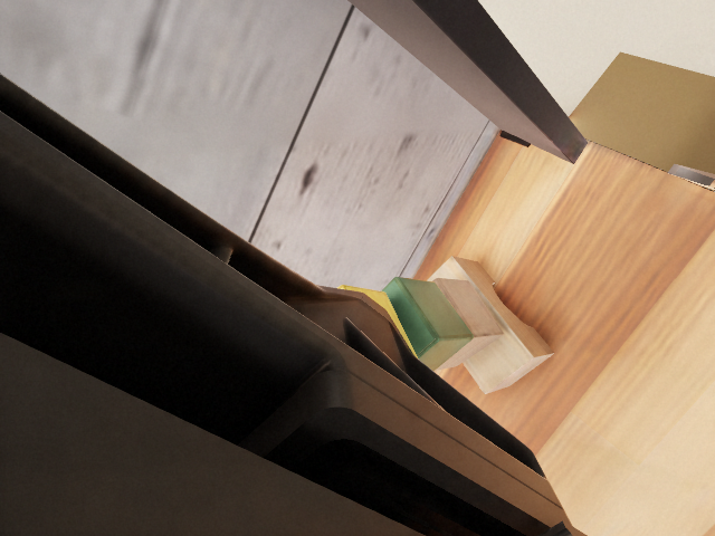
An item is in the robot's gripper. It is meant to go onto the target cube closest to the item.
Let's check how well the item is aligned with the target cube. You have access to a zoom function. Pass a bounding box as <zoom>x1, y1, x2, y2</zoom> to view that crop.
<zoom>260, 210, 530, 480</zoom>
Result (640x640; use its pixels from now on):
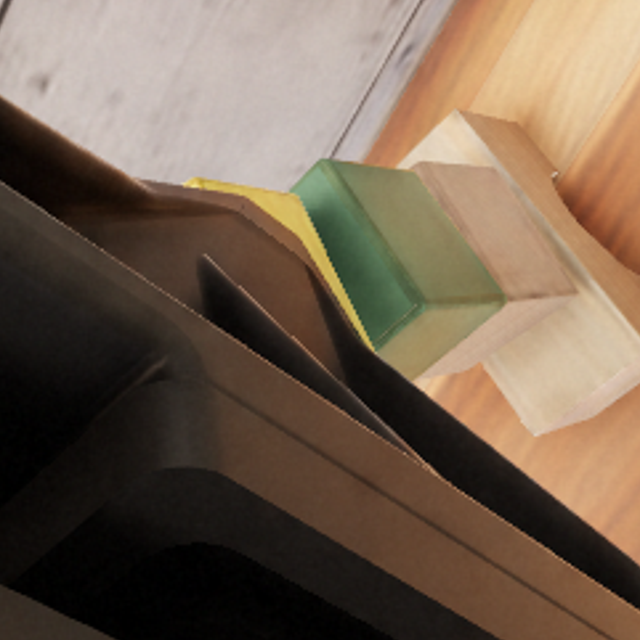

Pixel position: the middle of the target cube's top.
[310, 283]

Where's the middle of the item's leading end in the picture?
[261, 321]

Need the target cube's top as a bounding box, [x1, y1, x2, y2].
[212, 152, 426, 415]

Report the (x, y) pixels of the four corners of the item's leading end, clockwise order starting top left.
[153, 279], [296, 190], [386, 370], [227, 453]

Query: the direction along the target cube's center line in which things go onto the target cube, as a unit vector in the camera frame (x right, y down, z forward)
[0.65, 0.09, 0.76]

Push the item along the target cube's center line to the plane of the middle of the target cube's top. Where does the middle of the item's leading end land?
[301, 318]

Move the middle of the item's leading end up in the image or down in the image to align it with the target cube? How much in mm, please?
5 mm up

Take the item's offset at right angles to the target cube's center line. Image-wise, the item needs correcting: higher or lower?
Higher

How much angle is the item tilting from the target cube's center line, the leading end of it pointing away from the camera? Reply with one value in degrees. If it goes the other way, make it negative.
12

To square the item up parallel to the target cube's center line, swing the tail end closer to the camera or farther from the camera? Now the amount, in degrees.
12 deg farther

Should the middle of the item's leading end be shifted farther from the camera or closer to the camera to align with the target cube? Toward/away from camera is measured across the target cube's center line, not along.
closer

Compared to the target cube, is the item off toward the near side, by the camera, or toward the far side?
Toward the far side, 2 mm.

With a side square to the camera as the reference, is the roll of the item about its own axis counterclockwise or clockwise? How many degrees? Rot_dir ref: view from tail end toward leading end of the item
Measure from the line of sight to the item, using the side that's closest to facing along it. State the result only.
22 deg counterclockwise

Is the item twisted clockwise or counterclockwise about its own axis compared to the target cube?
clockwise
